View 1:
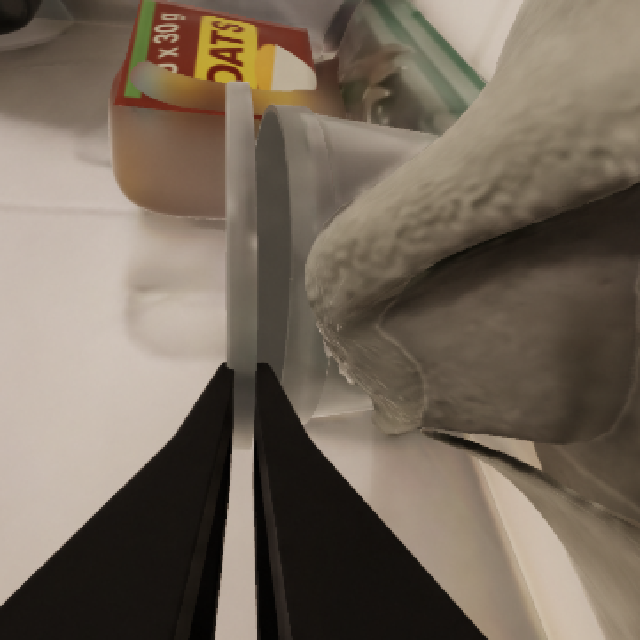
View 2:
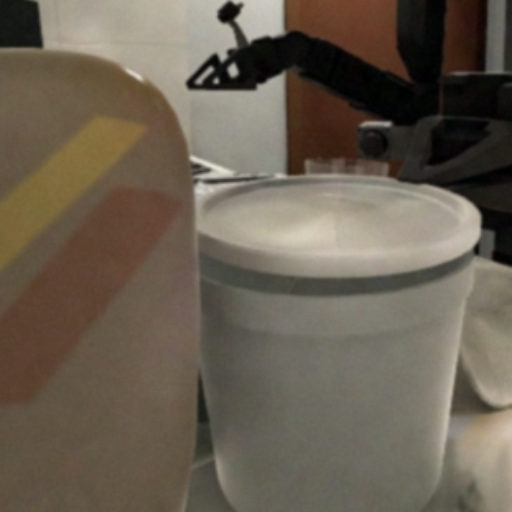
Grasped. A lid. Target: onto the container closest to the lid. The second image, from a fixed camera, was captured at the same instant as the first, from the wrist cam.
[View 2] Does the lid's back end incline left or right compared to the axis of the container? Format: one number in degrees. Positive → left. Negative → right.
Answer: -1
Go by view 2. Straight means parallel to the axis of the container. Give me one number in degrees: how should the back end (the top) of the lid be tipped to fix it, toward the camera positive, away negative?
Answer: -4°
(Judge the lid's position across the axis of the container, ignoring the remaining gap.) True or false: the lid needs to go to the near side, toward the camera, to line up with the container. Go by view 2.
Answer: True
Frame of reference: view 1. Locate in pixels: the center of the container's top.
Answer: (260, 261)
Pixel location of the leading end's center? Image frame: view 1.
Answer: (245, 261)
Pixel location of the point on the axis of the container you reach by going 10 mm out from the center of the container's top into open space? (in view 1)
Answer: (234, 261)
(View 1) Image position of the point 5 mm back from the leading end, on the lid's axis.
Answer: (230, 261)
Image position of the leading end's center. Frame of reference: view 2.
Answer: (332, 219)
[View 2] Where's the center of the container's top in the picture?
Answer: (327, 242)
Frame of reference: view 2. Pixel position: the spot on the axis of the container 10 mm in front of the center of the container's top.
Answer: (327, 217)
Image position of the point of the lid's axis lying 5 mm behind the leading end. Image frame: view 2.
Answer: (332, 207)
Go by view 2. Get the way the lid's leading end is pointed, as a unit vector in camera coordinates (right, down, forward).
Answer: [0.00, 0.98, 0.20]
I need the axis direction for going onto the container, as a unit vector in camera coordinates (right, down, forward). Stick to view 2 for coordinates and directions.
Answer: [0.01, 0.99, 0.14]
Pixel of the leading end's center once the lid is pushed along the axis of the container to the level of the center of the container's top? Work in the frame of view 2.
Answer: (332, 235)
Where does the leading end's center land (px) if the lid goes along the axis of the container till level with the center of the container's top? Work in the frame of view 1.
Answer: (265, 262)
